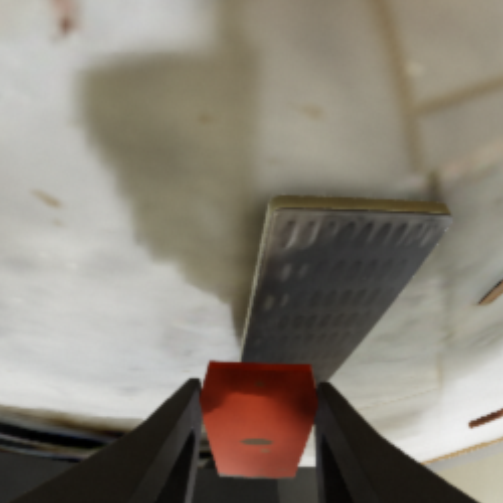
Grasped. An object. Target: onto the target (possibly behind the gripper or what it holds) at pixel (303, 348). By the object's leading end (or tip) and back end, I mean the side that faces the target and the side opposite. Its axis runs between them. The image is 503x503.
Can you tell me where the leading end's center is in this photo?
[257, 438]
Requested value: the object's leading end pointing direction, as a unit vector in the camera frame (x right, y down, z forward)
[0.05, -0.67, 0.74]
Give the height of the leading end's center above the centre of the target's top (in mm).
37.2
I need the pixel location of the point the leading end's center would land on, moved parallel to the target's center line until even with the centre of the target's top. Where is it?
[250, 343]
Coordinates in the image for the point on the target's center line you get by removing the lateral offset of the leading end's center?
[315, 436]
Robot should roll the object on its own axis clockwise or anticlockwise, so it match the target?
clockwise
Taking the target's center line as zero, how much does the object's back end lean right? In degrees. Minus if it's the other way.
-6
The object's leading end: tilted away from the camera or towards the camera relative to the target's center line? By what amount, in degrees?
13° away
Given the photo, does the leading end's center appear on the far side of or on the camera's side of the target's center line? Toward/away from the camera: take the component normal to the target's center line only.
camera's side
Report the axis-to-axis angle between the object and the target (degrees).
14
